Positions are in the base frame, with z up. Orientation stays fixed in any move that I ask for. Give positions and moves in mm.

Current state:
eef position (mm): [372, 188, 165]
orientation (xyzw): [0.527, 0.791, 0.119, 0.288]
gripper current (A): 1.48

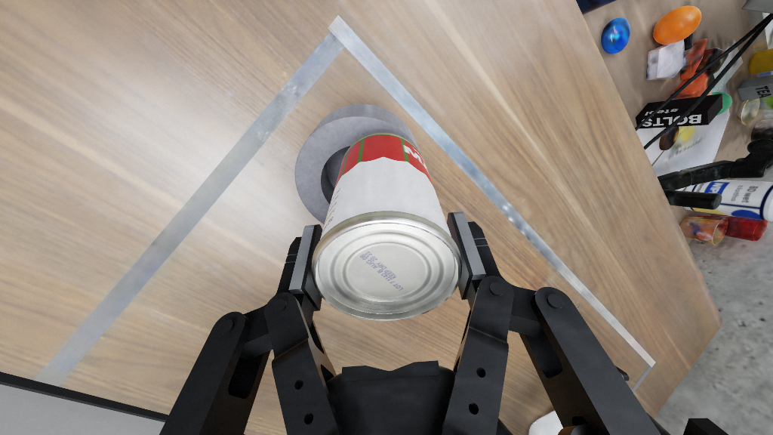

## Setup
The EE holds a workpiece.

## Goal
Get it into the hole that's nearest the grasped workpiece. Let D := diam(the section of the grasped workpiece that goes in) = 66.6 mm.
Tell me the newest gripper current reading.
1.48 A
